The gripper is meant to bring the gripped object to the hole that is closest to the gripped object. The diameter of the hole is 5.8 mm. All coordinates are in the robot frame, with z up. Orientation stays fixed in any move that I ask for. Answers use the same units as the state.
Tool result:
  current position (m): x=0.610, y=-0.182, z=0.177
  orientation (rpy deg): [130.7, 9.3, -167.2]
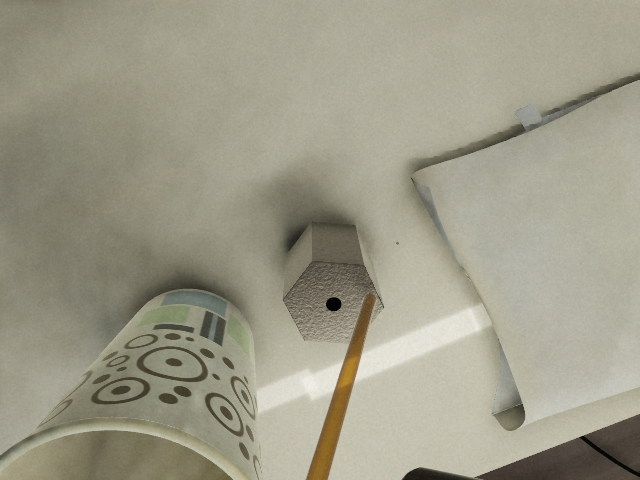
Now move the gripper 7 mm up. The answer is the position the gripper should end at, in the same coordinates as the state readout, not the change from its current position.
x=0.610, y=-0.182, z=0.184
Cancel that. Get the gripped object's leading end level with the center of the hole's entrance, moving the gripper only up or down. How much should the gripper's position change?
x=0.000, y=0.000, z=-0.004
